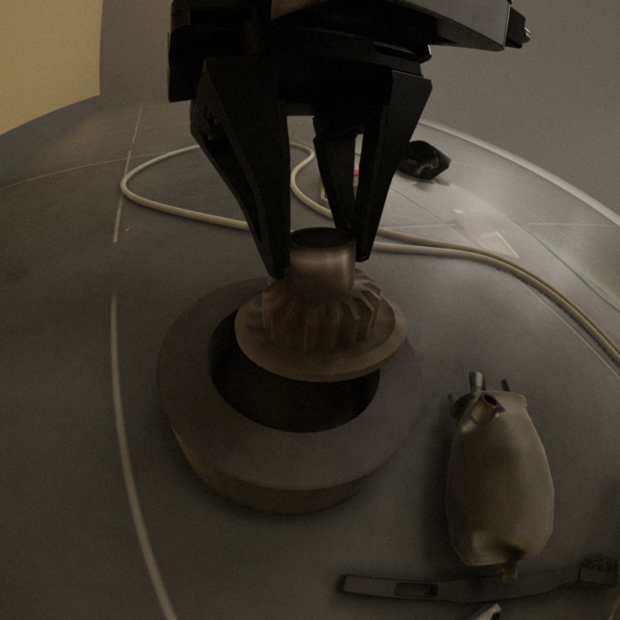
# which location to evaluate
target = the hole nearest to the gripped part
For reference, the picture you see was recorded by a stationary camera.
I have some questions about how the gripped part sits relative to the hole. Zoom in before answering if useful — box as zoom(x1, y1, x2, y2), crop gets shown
zoom(140, 210, 460, 530)
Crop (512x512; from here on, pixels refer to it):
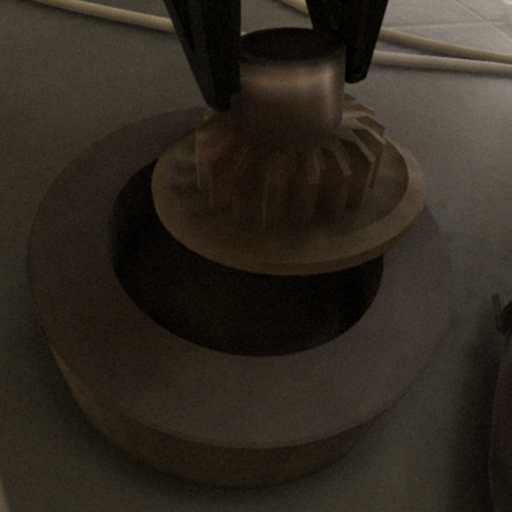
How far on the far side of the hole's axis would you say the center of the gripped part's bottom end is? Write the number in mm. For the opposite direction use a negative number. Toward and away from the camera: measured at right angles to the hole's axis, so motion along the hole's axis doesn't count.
+12.3
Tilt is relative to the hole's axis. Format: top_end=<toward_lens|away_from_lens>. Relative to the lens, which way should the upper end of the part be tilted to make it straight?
top_end=toward_lens
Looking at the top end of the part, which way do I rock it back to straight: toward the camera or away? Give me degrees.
Toward the camera, 7°
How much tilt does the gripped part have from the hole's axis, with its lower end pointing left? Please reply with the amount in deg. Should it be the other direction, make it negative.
-10
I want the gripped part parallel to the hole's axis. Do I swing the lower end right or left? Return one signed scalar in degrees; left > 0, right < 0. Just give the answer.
+10
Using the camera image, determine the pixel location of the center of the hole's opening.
x=246, y=231
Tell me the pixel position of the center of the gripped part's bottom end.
x=286, y=185
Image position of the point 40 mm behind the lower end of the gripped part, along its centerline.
x=284, y=60
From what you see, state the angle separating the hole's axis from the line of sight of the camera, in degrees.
41°
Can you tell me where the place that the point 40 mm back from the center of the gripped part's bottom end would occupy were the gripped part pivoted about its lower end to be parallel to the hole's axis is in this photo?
x=310, y=71
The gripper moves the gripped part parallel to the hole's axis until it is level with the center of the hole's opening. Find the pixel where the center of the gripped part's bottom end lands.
x=282, y=208
